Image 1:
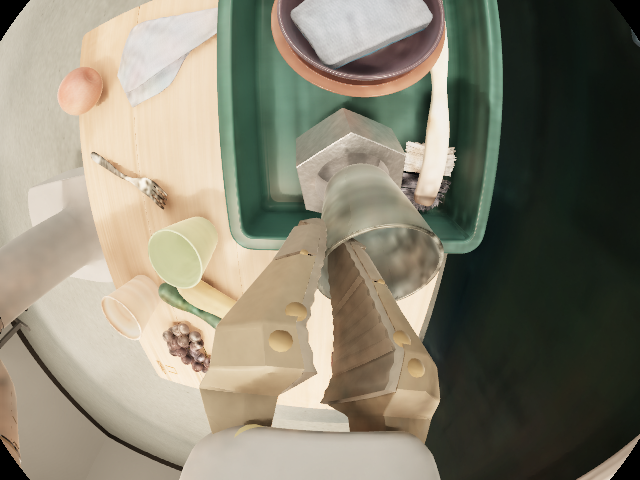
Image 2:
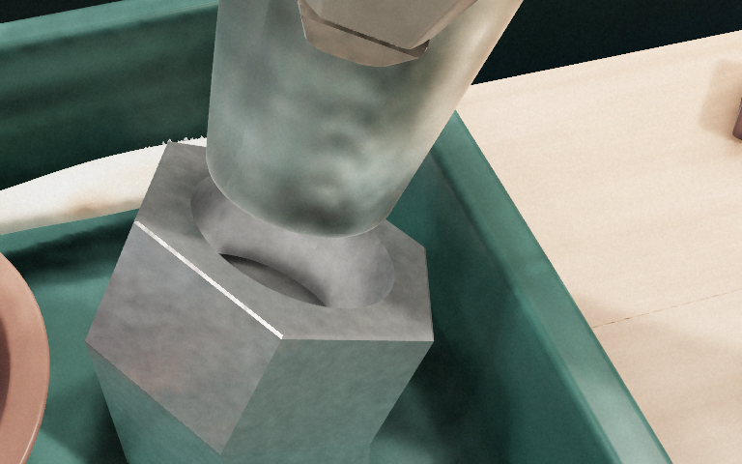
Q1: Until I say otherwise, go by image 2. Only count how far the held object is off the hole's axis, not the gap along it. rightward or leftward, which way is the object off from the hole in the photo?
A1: leftward
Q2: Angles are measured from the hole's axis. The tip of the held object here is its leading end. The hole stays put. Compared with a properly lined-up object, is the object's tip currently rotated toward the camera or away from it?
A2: The tip is rotated 5.5° away from the camera.
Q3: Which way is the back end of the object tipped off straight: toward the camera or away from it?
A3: The back end is tipped toward the camera.
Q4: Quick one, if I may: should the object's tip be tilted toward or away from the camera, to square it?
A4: Toward
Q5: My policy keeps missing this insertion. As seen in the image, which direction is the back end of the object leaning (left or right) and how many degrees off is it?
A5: Left, 6.4 degrees
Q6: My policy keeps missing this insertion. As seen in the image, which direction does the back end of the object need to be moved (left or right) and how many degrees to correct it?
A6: Right, 6.4 degrees
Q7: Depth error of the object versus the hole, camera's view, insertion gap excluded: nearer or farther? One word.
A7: nearer
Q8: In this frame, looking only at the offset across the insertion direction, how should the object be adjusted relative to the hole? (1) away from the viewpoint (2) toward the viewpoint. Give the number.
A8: 1
